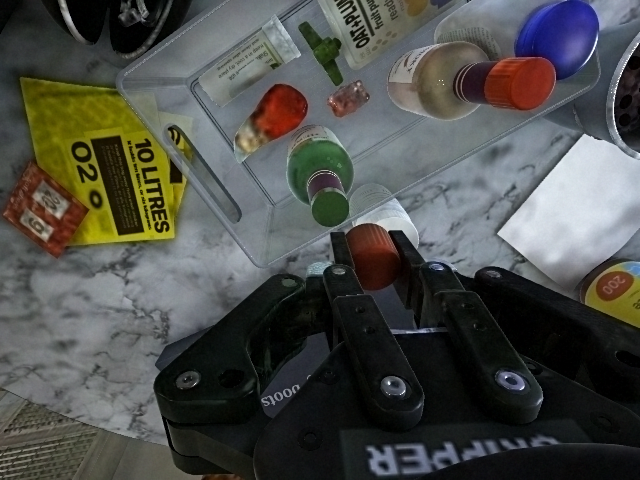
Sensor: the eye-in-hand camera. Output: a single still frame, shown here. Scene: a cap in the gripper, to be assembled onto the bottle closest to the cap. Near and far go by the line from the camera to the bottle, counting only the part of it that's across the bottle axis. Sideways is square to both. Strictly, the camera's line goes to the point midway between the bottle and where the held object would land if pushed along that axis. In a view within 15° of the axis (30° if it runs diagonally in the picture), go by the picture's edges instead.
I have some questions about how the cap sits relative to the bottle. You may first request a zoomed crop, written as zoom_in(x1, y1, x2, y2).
zoom_in(270, 140, 430, 300)
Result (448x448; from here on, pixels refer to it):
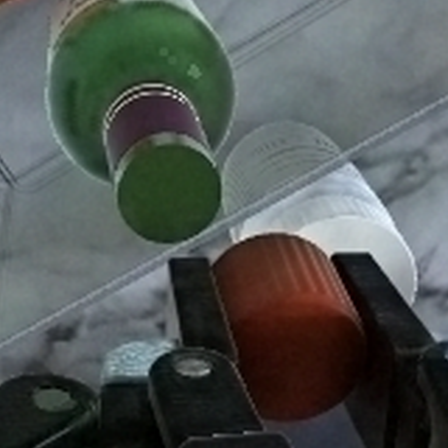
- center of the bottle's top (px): (169, 194)
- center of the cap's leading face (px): (269, 294)
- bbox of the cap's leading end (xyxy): [200, 232, 337, 352]
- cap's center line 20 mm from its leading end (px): (291, 357)
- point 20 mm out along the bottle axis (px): (180, 234)
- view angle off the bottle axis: 20.9°
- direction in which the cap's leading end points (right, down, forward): [-0.06, -0.47, 0.88]
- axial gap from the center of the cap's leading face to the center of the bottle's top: 28.1 mm
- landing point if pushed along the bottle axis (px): (242, 232)

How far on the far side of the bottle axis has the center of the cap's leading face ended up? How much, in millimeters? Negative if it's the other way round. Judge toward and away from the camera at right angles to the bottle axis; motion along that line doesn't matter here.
12.9

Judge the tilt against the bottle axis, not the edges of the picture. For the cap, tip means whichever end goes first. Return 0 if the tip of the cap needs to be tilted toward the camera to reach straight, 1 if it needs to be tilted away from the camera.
1
